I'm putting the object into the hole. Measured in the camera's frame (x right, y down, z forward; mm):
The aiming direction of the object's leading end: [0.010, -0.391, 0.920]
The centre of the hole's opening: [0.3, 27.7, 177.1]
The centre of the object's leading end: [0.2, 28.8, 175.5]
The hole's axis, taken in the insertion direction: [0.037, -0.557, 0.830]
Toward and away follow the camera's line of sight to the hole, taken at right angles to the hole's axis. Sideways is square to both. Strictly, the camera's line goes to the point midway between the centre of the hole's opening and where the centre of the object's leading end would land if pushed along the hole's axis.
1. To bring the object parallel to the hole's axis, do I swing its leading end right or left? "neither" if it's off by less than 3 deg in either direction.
neither
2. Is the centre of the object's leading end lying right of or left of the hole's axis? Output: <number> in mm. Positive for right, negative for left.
0.0
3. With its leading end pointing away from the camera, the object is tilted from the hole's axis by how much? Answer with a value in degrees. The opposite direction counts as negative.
10.9
